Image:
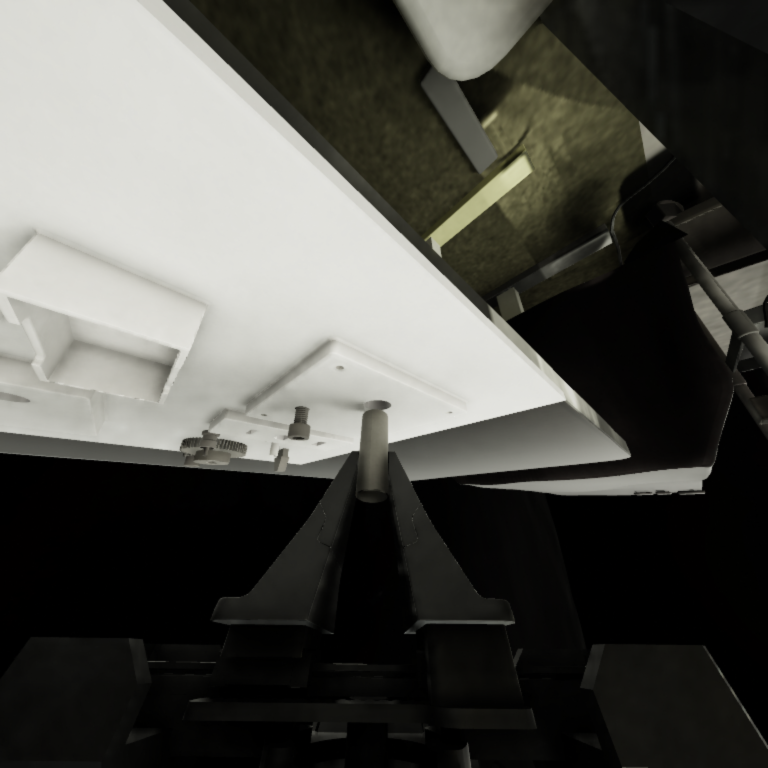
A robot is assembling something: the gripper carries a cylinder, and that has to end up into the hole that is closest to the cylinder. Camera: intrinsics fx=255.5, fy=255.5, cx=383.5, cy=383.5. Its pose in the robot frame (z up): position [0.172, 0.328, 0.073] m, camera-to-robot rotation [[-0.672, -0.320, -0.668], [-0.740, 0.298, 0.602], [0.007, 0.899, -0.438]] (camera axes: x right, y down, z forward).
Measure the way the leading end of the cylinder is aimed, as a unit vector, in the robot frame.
[-0.25, 0.21, -0.94]
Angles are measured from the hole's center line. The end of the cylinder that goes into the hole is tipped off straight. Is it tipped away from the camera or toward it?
away
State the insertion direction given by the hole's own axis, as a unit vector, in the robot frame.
[0.00, 0.00, -1.00]
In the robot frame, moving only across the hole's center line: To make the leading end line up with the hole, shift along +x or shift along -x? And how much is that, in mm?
+x, 0.2 mm
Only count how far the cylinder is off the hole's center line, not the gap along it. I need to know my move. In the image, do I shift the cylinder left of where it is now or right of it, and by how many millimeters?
Right of it, 1.3 mm
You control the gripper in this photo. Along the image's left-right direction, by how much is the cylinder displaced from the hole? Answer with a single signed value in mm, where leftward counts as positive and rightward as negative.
+1.3 mm
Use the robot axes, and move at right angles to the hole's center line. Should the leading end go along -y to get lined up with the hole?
Yes
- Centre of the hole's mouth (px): [377, 405]
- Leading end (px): [375, 416]
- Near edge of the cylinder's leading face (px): [375, 408]
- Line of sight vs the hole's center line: 69°
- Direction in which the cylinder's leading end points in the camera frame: [0.01, -0.70, 0.71]
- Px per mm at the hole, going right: 1.6
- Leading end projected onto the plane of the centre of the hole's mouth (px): [375, 406]
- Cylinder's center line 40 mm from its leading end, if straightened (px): [374, 485]
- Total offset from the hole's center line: 2.1 mm
